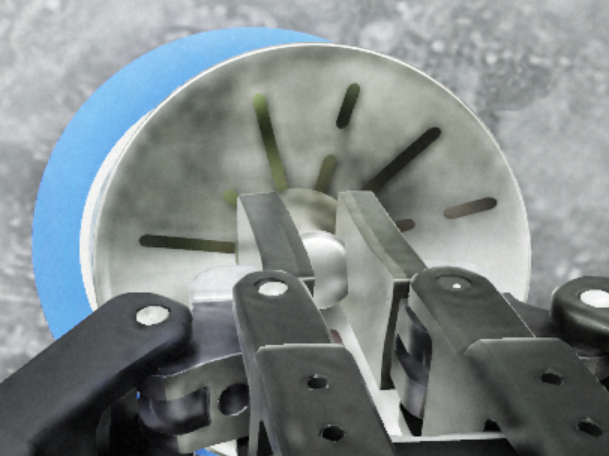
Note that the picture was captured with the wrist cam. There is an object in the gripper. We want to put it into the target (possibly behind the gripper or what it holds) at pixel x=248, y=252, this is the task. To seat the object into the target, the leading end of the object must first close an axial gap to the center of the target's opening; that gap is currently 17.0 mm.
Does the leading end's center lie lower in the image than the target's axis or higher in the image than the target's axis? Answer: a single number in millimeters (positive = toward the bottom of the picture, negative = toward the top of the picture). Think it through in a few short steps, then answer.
Leading end at (296, 250), target at (248, 252)
Gap along the axis ≈ 17.0 mm
Pushed straight in, it lands at (291, 236)
Its miss has a component of 16.9 px toward the top of the picture
Scale that way ≈ 4.19 px/mm
Offset = 16.9 / 4.19 = 4.0 mm
Answer: -4.0

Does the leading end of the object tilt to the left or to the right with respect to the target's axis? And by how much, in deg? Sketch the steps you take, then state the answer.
Leading end at (296, 250)
20 mm back along its center line: (311, 263)
If it were straight, that would be at (302, 270)
The difference has a component of 9.2 px to the right
At about 5.3 px/mm, that's 9.2 / 5.3 = 1.7 mm
Its tail end leans asin(1.7 / 20) = 5° that way, so its leading end points to the left
Answer: 5° left

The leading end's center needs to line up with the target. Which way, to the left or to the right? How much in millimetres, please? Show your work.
Leading end at (296, 250), target at (248, 252)
Gap along the axis ≈ 17.0 mm
Pushed straight in, it lands at (291, 236)
Its miss has a component of 43.1 px to the right
Scale that way ≈ 4.29 px/mm
Offset = 43.1 / 4.29 = 10.0 mm
Answer: 10.0 mm left

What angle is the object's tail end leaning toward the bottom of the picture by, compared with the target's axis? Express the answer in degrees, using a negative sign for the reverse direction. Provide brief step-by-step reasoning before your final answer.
Leading end at (296, 250)
20 mm back along its center line: (311, 263)
If it were straight, that would be at (302, 270)
The difference has a component of 6.8 px toward the top of the picture
At about 5.13 px/mm, that's 6.8 / 5.13 = 1.3 mm
Its tail end leans asin(1.3 / 20) = 4° that way, so its leading end points toward the bottom of the picture
Answer: -4

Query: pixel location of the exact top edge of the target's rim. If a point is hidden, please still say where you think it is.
(250, 88)

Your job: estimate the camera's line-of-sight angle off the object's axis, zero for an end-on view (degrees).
11
